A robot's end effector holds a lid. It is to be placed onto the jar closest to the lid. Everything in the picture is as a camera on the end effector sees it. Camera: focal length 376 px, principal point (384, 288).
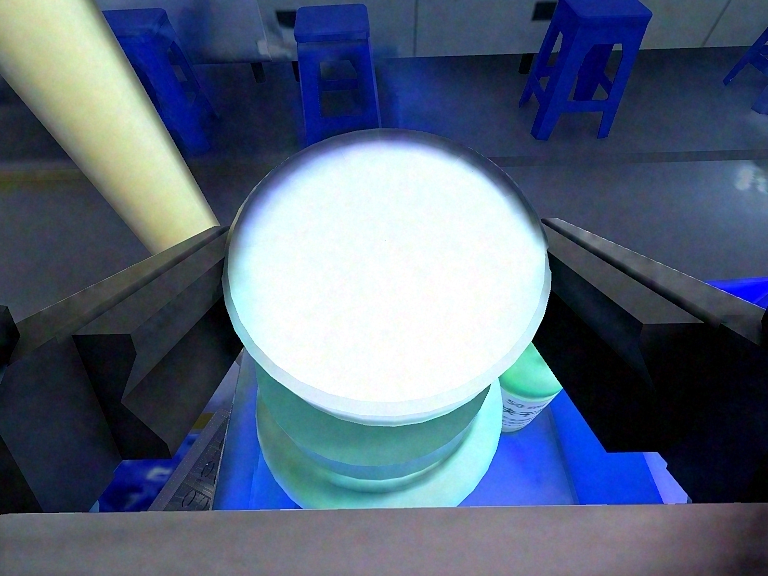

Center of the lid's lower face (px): (386, 284)
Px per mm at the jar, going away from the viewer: 3.5
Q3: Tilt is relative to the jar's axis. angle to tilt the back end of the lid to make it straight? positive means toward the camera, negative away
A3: -10°
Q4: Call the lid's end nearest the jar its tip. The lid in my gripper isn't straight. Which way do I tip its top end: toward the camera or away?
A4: Away from the camera.
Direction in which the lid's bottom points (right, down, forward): [0.02, 0.43, 0.90]
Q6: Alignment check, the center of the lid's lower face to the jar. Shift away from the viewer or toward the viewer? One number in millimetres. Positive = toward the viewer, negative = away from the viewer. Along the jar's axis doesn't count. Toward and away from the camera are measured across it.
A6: 9
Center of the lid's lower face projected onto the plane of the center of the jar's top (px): (387, 306)
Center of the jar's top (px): (375, 337)
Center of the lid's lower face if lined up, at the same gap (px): (373, 316)
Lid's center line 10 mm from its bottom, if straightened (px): (385, 257)
